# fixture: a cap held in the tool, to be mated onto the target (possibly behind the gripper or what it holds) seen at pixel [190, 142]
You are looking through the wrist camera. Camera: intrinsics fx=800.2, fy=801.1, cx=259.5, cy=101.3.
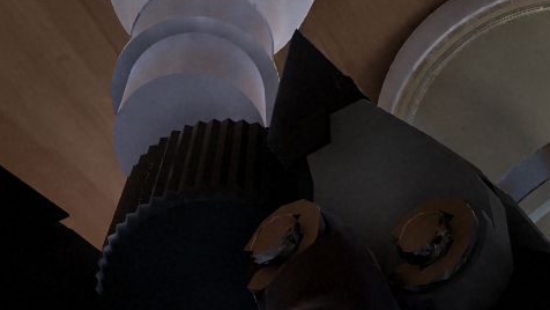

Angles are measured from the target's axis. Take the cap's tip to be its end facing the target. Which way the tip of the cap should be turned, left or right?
It should be turned to the left.
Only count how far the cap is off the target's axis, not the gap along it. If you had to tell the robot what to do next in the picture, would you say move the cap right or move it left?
I'd say move it left.
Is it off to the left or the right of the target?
right
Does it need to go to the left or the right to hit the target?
left
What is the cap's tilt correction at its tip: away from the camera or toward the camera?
The tip needs 2° toward the camera.
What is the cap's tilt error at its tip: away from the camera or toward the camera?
The tip is off by 2° away from the camera.
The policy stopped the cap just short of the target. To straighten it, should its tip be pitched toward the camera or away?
Its tip should be pitched toward the camera.
